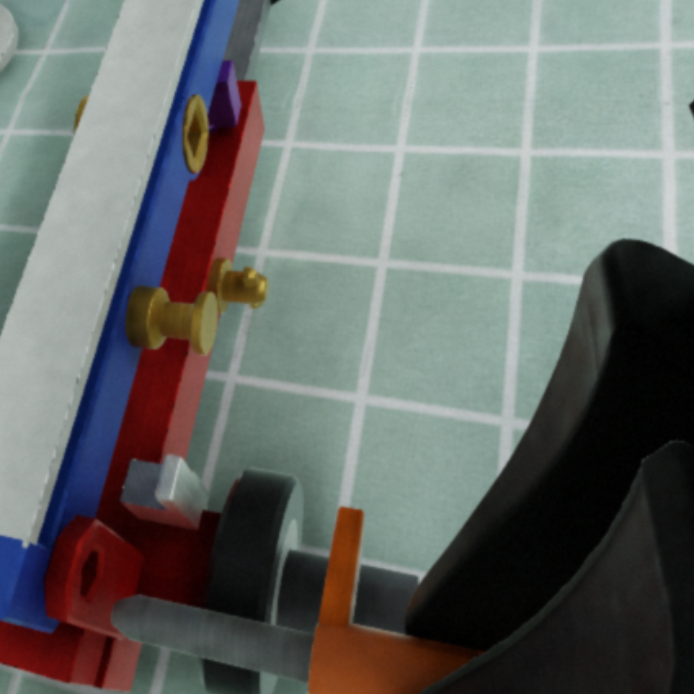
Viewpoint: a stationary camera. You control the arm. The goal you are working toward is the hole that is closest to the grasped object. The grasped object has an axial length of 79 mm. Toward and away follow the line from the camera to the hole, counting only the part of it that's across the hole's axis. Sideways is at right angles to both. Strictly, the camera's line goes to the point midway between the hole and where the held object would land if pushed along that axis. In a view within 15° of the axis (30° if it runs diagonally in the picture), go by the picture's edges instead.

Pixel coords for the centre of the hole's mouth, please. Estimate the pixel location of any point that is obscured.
(92, 573)

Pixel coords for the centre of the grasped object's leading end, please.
(115, 612)

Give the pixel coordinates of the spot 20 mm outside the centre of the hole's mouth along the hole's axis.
(192, 596)

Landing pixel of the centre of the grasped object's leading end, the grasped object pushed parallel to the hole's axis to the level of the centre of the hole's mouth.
(88, 605)

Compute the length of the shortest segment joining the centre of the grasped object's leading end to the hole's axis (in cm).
0.61
